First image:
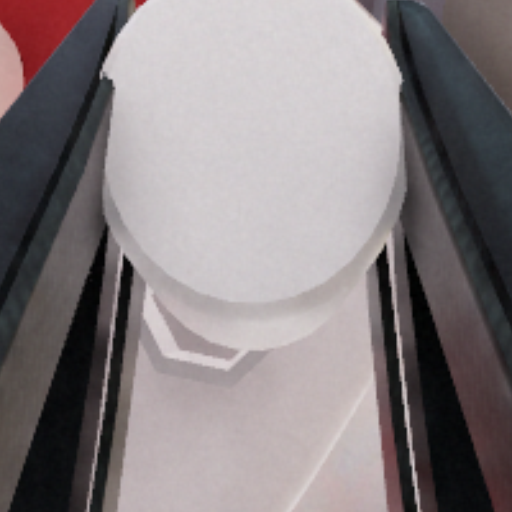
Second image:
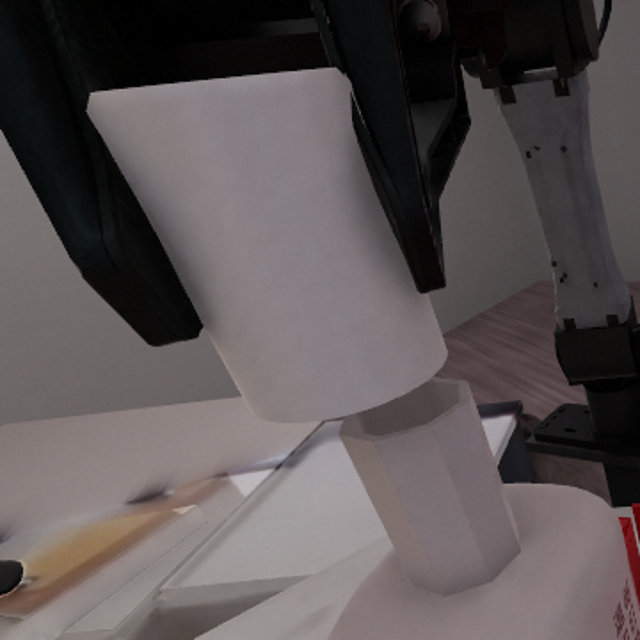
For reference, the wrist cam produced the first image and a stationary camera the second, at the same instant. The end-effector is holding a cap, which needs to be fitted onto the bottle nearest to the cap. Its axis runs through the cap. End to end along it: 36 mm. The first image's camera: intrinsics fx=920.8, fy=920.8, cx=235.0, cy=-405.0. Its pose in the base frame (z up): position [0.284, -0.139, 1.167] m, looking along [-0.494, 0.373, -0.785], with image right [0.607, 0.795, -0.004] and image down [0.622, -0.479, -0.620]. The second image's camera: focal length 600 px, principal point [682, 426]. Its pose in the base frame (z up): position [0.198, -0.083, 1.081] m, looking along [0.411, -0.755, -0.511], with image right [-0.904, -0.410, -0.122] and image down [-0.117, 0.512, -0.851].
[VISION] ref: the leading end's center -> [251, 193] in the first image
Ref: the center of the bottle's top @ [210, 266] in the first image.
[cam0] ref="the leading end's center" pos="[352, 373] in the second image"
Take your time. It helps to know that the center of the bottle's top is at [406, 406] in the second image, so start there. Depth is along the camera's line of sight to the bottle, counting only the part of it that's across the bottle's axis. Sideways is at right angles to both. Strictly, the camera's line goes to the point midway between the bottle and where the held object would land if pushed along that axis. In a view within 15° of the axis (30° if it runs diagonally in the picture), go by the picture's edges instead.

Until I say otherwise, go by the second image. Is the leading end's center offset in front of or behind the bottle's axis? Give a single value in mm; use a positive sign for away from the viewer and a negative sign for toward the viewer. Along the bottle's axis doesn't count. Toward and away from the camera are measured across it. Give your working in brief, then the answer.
Leading end at [352, 373], bottle at [406, 406]
Gap along the axis ≈ 9.7 mm
Pushed straight on, it lands at [379, 431]
Its miss has a component of 14.6 px toward the viewer
Scale that way ≈ 2.61 px/mm
Offset = 14.6 / 2.61 = 5.6 mm
=> -5.6
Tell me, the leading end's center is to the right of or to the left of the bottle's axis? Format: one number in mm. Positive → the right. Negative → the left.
-4.9
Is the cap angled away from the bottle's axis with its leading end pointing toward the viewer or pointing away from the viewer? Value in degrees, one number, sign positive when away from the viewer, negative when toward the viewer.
3
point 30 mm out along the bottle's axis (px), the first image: [201, 249]
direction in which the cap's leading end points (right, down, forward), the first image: [0.02, 0.66, 0.75]
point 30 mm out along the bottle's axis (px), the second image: [326, 212]
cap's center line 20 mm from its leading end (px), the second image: [289, 229]
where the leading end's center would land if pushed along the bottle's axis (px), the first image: [250, 202]
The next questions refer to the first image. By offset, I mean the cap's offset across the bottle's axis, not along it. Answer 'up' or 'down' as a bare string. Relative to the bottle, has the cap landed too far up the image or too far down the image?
up
